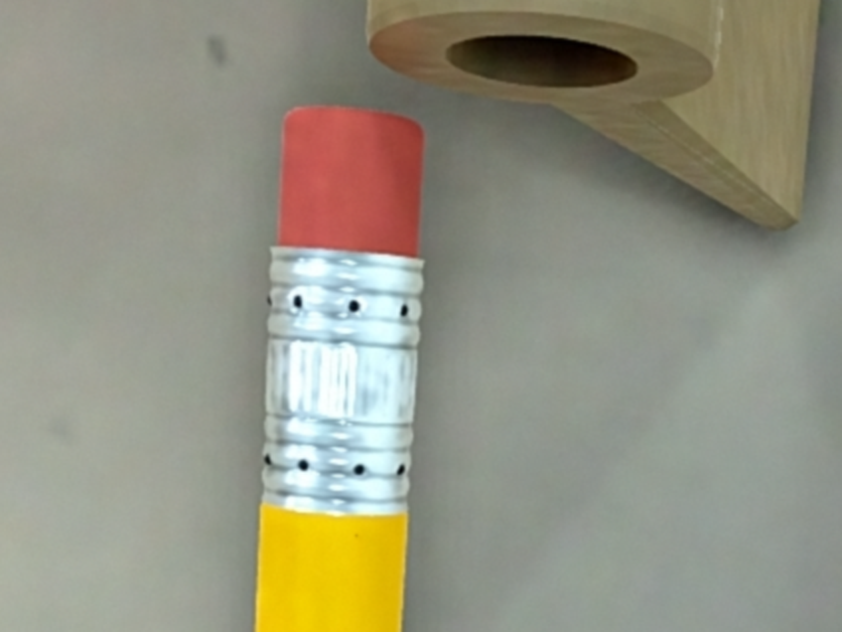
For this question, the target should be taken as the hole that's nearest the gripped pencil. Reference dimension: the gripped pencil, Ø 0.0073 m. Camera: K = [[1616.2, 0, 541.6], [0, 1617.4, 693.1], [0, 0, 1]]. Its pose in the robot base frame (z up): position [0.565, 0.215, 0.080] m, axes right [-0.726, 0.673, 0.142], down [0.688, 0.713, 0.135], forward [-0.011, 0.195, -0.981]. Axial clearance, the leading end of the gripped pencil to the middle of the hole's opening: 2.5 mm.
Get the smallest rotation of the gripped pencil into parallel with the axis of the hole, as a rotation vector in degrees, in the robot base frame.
[4, -4, 0]
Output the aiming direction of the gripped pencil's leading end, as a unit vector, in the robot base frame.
[-0.72, -0.68, 0.09]
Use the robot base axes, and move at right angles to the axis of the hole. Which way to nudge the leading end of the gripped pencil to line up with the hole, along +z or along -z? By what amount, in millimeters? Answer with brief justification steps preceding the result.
Move right ≈ 8.4 mm, along [-0.68, 0.73, 0.07]
Move farther from the camera ≈ -2.7 mm, along [-0.05, 0.05, -1.00]
z: 8.4 × 0.07 + -2.7 × -1.0 = 3.3 mm
So: 3.3 mm +z
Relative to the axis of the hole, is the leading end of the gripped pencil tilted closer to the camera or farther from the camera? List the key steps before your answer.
If it were straight, the gripped pencil would be seen about 78° from end-on
It's seen about 83° from end-on
Its back end leans 83 - 78 = 5° farther from the camera, so its leading end points closer to the camera
So: Closer
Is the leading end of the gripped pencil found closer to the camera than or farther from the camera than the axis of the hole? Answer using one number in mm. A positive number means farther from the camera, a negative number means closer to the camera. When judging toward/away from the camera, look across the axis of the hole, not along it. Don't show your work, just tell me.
2.7
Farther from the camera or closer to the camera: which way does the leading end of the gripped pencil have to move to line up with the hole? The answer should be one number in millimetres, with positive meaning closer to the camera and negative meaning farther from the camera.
2.7
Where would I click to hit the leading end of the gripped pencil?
(355, 115)
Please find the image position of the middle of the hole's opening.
(541, 62)
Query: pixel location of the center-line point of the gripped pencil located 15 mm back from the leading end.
(338, 437)
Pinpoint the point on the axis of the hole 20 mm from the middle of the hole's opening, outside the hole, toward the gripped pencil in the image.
(511, 503)
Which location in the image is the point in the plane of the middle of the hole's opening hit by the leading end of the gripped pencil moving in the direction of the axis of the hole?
(358, 60)
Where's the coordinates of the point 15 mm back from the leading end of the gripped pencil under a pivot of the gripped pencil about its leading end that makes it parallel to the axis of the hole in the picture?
(337, 437)
